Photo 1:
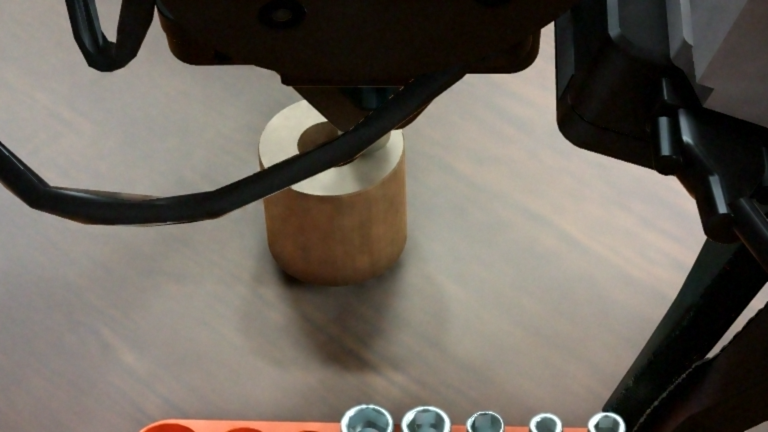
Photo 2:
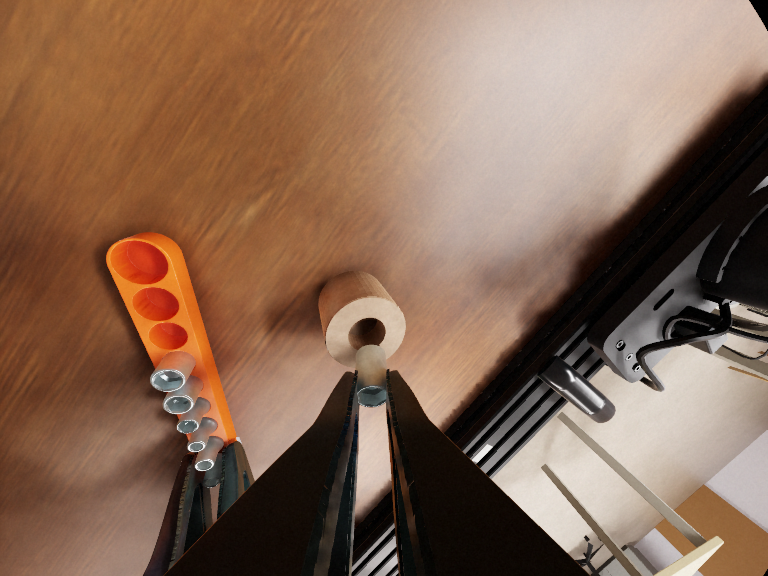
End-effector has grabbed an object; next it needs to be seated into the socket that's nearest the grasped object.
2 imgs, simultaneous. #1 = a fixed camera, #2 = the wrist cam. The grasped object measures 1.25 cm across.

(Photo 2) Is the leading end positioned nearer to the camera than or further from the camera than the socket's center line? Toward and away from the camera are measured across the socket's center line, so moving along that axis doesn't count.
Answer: Further

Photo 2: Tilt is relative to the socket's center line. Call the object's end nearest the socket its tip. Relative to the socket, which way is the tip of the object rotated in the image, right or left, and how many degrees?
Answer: Right, 15 degrees

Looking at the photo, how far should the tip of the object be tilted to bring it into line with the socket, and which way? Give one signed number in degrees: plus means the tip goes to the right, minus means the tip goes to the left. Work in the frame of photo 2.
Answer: -15°
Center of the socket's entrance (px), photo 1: (331, 143)
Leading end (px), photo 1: (364, 132)
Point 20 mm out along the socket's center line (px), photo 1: (326, 80)
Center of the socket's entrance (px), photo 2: (367, 334)
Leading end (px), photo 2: (370, 354)
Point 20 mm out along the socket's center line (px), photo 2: (381, 365)
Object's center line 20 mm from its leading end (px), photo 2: (372, 396)
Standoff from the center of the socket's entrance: 3 mm
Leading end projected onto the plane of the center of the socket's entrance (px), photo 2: (368, 350)
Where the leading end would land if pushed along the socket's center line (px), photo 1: (364, 142)
